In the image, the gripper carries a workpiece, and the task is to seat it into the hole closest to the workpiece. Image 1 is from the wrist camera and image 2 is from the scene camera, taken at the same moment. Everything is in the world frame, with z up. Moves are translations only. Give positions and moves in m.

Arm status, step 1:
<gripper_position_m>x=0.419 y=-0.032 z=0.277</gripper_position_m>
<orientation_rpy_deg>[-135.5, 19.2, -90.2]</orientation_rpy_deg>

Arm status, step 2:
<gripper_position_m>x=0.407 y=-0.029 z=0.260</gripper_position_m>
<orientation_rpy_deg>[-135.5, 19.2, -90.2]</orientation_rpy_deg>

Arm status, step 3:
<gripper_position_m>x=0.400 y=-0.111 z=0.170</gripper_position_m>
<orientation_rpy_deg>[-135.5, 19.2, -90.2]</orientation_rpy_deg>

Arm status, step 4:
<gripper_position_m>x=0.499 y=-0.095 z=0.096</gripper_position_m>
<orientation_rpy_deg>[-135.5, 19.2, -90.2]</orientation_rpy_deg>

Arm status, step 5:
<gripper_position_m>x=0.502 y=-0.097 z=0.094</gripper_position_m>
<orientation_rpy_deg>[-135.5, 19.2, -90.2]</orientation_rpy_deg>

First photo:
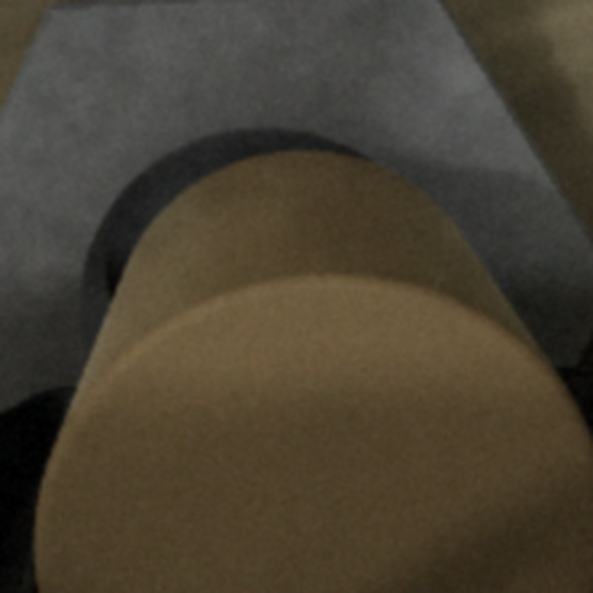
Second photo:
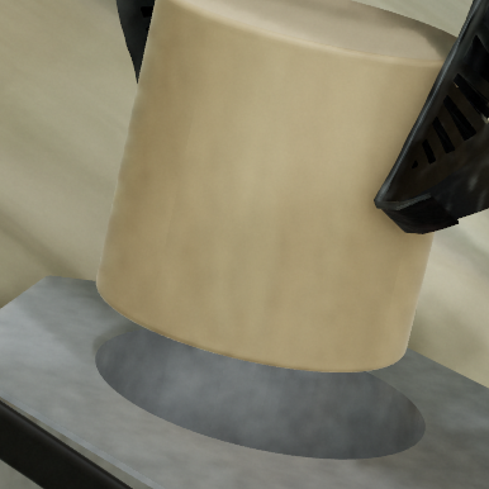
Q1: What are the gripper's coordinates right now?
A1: x=0.502 y=-0.097 z=0.094
